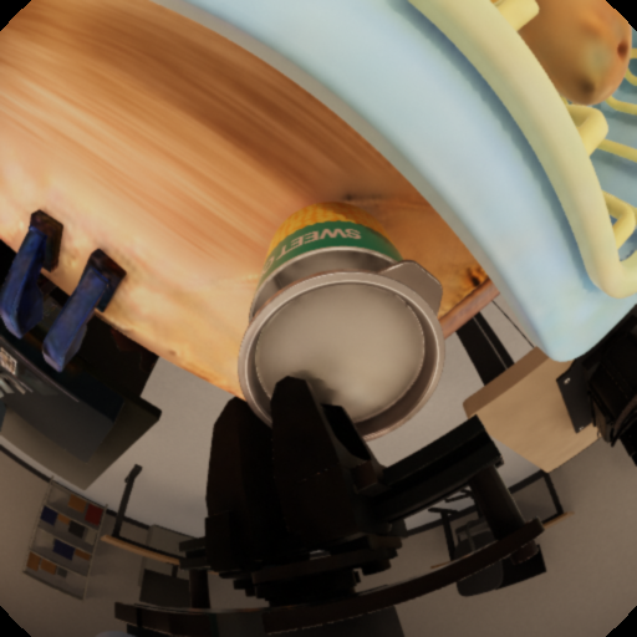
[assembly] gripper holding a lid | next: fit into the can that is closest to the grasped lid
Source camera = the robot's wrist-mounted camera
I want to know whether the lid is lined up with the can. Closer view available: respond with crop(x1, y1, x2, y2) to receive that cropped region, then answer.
crop(190, 190, 480, 480)
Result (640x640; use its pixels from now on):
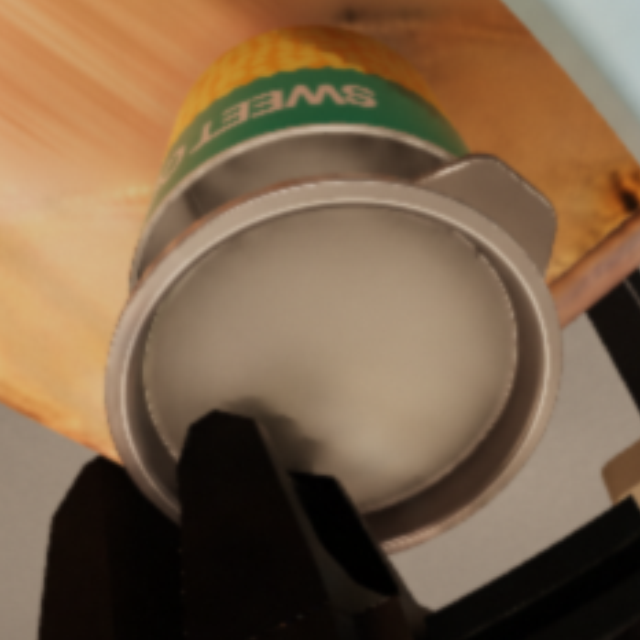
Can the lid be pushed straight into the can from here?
No. Swing the lid's back end 3.6 degrees left and 11.4 degrees away from the camera, pivoting on its leading end. Shift the lid 3.7 mm toward the camera. Then guide it straight in.
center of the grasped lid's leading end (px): (333,375)
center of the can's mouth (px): (329,312)
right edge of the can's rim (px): (515,289)
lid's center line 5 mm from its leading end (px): (338,395)
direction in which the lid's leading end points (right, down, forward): [-0.06, -0.42, 0.91]
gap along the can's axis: 9.7 mm
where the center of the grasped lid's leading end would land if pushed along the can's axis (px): (328,331)
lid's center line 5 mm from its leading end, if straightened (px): (336,401)
